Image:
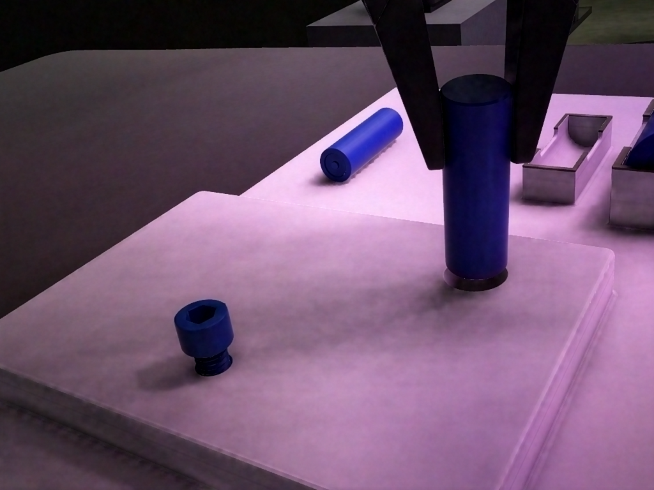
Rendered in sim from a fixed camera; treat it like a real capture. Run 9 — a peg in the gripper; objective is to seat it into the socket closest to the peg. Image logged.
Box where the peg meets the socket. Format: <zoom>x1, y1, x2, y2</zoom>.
<zoom>284, 0, 654, 370</zoom>
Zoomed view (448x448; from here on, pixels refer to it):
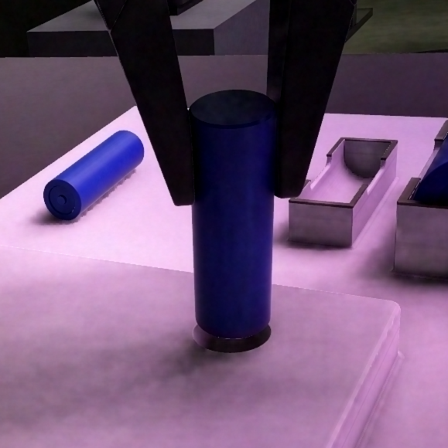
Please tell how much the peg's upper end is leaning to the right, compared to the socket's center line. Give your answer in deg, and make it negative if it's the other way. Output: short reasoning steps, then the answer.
Bottom at (232, 317)
30 mm back along its center line: (231, 197)
If it were straight, that would be at (226, 188)
The difference has a component of 4.4 px to the right
At about 5.15 px/mm, that's 4.4 / 5.15 = 0.9 mm
Its upper end leans asin(0.9 / 30) = 2° that way, so its bottom points to the left
=> 2
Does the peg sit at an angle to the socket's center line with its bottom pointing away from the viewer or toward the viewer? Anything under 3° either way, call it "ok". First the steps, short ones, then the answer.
Bottom at (232, 317)
30 mm back along its center line: (231, 197)
If it were straight, that would be at (226, 188)
The difference has a component of 8.0 px toward the viewer
At about 1.95 px/mm, that's 8.0 / 1.95 = 4.1 mm
Its upper end leans asin(4.1 / 30) = 8° that way, so its bottom points away from the viewer
=> away
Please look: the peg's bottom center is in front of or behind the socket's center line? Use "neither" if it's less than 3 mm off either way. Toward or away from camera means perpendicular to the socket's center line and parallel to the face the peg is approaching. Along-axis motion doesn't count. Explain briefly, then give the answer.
Bottom at (232, 317), socket at (231, 331)
Gap along the axis ≈ 5.1 mm
Pushed straight in, it lands at (233, 337)
Its miss has a component of 5.6 px toward the viewer
Scale that way ≈ 2.38 px/mm
Offset = 5.6 / 2.38 = 2.4 mm
=> neither
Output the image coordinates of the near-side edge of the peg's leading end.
(233, 340)
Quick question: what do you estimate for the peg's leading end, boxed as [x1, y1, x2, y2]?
[195, 295, 270, 340]
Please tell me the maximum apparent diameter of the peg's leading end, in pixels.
75 px
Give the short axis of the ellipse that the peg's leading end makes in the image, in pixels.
45 px
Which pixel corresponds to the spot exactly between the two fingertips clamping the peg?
(240, 199)
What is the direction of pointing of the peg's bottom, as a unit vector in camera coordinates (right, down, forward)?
[0.13, 0.80, 0.59]
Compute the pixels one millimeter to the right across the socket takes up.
4.6
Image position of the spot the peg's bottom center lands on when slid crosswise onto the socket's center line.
(230, 311)
